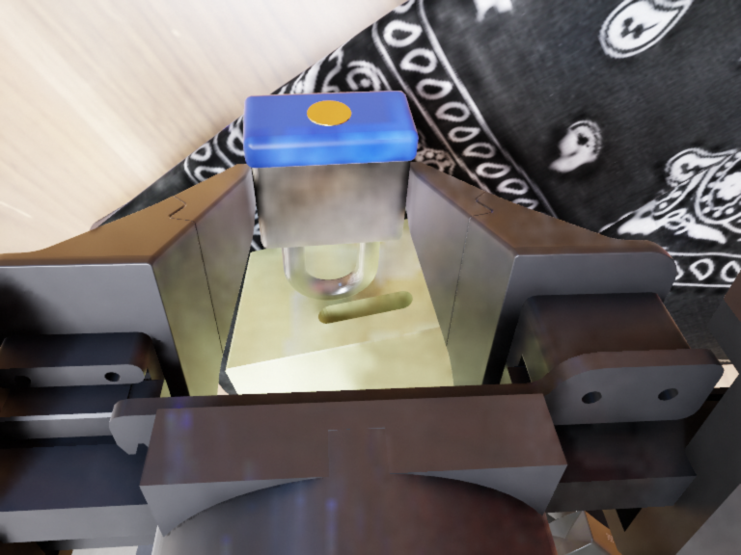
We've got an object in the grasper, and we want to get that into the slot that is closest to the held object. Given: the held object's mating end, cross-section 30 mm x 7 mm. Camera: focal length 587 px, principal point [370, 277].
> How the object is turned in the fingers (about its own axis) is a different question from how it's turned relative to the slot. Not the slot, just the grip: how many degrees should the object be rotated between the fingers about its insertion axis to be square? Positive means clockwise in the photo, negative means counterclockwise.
3°

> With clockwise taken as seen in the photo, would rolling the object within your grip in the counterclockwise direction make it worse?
Yes

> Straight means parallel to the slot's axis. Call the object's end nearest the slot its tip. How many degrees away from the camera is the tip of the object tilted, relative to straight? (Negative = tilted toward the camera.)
14°

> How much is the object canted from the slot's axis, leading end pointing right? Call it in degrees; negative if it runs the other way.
-12

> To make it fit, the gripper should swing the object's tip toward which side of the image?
Right

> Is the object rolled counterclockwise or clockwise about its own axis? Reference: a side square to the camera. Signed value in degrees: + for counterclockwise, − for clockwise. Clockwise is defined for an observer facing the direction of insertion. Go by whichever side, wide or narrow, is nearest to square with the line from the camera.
4

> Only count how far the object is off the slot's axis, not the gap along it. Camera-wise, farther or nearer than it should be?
Farther

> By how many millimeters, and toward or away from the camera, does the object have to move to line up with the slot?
8 mm toward the camera.

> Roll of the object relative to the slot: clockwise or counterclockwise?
Counterclockwise

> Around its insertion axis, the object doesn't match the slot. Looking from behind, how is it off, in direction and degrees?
Counter-clockwise by 4°
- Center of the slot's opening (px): [365, 307]
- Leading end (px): [331, 296]
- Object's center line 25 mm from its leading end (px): [331, 244]
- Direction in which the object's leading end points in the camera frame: [-0.04, 0.67, 0.74]
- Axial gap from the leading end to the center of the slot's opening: 2 mm
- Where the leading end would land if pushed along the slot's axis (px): [333, 301]
